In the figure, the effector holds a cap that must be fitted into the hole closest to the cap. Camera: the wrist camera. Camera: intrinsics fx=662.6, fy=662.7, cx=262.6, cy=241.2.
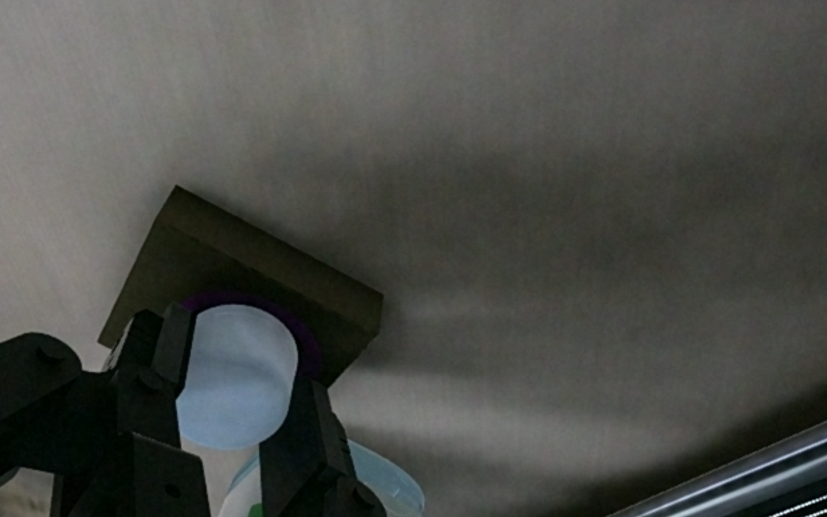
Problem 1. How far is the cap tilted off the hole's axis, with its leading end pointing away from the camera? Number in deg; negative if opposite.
11.8
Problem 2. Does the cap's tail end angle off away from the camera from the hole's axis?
No
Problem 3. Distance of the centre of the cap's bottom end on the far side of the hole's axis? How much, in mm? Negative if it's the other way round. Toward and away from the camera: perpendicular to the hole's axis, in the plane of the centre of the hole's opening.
-4
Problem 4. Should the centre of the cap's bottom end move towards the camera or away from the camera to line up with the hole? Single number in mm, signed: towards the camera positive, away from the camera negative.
-4
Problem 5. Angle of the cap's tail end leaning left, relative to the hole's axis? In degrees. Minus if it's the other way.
-6.2
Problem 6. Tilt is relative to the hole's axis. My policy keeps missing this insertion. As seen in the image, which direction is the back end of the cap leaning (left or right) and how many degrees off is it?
Right, 6.2 degrees
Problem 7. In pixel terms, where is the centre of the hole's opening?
[241, 351]
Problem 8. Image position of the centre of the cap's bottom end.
[237, 354]
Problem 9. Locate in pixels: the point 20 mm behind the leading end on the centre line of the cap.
[229, 406]
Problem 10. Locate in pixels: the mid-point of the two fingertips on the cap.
[228, 384]
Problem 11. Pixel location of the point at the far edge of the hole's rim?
[228, 390]
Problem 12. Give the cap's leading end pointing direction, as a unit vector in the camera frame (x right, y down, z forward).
[0.06, -0.46, 0.89]
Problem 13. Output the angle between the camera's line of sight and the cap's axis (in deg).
37.5 degrees
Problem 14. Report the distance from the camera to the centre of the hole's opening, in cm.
18.5 cm
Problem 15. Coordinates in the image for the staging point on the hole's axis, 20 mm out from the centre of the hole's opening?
[222, 408]
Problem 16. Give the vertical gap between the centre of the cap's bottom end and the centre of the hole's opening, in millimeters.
5 mm
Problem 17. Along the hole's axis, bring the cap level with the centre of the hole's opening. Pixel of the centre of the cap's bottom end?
[241, 340]
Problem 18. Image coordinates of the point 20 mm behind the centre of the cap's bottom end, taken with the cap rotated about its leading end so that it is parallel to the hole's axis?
[216, 414]
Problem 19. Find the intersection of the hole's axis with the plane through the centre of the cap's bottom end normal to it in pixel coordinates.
[236, 365]
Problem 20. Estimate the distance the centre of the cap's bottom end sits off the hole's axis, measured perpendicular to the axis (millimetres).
4 mm
